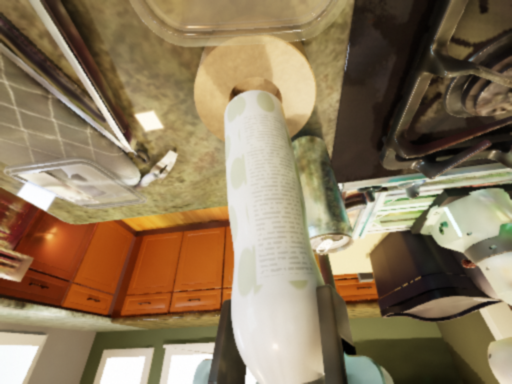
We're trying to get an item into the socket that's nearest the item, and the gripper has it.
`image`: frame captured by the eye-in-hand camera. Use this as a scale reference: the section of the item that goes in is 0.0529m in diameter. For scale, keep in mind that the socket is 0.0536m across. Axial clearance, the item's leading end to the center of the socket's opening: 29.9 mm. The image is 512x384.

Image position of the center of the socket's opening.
(255, 104)
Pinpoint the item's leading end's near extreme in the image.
(253, 89)
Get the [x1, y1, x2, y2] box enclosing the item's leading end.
[224, 89, 283, 137]
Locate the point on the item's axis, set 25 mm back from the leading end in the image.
(256, 136)
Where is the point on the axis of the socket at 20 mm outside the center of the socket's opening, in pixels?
(256, 116)
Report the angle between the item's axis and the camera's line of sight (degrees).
40
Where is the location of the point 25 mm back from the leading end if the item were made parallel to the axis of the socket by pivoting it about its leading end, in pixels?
(254, 133)
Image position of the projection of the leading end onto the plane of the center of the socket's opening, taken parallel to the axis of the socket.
(253, 97)
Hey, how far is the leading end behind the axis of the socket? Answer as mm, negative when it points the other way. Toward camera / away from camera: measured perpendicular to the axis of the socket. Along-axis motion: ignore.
-7.6
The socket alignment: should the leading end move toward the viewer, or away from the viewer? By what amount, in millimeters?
7.6 mm away
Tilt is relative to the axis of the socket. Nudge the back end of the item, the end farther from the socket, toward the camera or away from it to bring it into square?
Toward the camera
